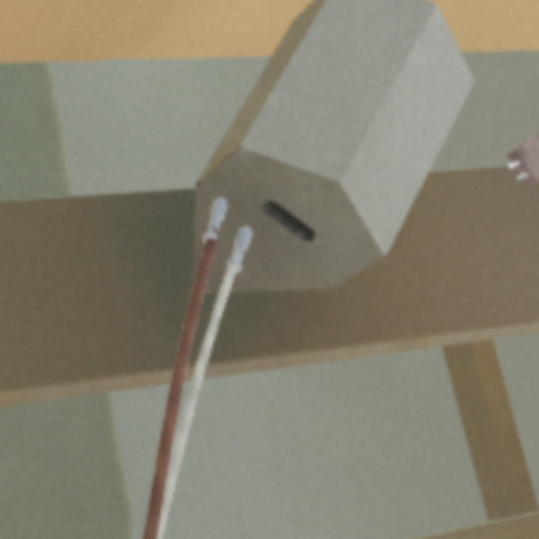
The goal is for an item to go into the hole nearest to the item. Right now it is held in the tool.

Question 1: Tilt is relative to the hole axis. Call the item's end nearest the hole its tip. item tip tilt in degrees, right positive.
-10

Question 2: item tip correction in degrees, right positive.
10

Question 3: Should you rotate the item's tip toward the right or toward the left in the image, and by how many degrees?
Toward the right, 10°

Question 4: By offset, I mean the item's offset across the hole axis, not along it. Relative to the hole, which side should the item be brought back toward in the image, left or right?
Right

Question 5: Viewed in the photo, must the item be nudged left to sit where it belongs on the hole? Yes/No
No

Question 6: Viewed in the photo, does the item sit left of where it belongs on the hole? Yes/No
Yes

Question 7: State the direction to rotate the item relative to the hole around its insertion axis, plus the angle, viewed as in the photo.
counterclockwise, 17°

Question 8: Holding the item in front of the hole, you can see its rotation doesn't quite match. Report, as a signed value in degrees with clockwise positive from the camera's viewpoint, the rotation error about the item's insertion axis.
+17 degrees

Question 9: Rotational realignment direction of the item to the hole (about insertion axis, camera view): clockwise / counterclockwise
counterclockwise

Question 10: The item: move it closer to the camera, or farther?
Farther

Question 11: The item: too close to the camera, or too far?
Too close

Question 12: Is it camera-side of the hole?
Yes.

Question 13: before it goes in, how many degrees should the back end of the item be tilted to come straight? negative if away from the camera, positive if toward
-17°

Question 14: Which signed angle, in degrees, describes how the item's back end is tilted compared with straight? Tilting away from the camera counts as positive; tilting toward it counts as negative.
-17°
